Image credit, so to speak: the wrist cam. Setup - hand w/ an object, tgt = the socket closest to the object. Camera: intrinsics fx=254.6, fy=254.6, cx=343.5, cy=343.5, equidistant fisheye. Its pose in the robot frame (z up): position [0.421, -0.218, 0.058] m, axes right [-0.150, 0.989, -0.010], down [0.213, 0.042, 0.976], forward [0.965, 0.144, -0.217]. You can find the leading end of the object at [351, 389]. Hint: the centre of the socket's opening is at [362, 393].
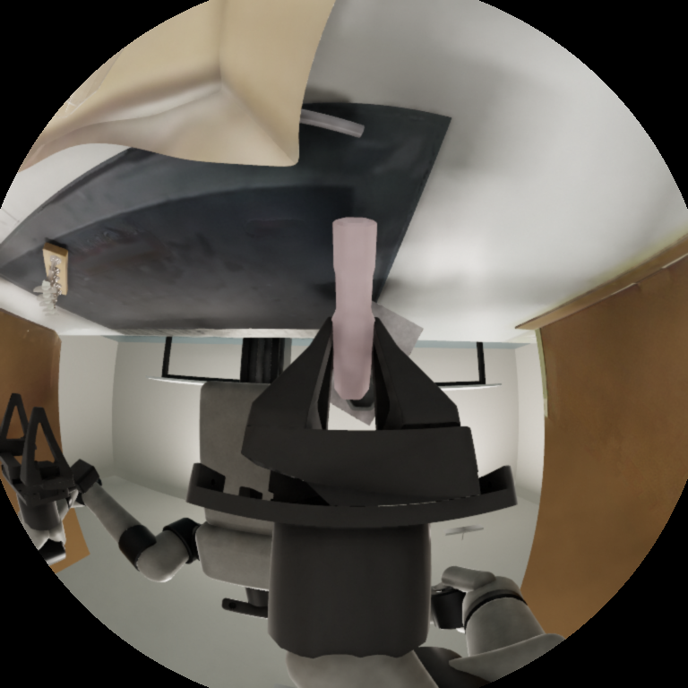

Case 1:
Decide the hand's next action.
Swing the object's tail end 3.5° left and 39.6° down in the image, pivoting on its leading end. Move the object 6 mm right and 2 mm down in the image. Then push it straight in.
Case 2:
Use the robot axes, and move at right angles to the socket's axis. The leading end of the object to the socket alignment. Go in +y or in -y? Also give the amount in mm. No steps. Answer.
+y, 6 mm
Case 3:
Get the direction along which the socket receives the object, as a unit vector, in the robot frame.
[0.97, 0.23, 0.00]
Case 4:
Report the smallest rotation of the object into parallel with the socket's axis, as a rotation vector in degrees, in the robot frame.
[-9, 39, 3]
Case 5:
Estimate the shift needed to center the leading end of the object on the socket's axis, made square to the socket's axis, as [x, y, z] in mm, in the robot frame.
[-1.4, 6.0, 1.6]
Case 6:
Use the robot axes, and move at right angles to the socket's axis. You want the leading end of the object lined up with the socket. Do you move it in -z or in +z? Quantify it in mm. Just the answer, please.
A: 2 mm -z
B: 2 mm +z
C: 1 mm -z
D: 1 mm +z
B
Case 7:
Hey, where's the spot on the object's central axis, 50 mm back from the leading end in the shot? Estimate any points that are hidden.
[353, 324]
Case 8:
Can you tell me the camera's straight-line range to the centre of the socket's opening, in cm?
21.0 cm
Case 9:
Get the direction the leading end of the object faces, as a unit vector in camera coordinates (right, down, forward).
[0.00, 0.79, 0.61]
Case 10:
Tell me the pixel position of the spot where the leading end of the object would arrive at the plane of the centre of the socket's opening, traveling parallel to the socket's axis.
[354, 391]
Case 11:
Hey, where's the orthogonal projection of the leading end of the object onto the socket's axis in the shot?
[361, 391]
